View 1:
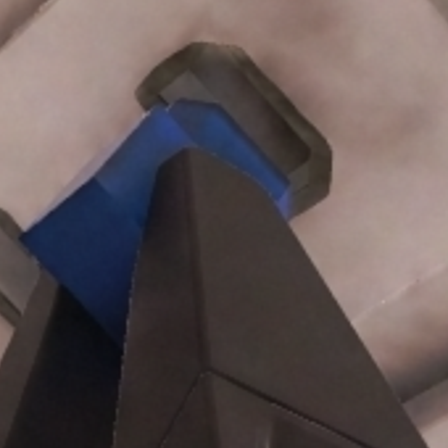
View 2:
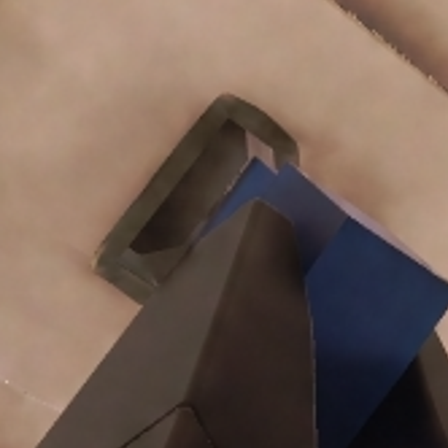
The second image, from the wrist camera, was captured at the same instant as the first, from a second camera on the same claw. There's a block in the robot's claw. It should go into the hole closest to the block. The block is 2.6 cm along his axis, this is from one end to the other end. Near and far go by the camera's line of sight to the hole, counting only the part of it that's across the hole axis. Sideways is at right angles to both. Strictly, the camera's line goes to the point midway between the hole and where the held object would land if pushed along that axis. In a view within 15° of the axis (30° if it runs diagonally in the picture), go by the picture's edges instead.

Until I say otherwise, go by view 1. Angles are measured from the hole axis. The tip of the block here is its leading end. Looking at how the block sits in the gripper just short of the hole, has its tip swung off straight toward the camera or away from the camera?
Its tip has swung 4° toward the camera.
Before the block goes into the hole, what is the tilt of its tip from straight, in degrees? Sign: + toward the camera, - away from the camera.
+4°
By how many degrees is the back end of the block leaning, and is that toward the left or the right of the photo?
4°, toward the left.
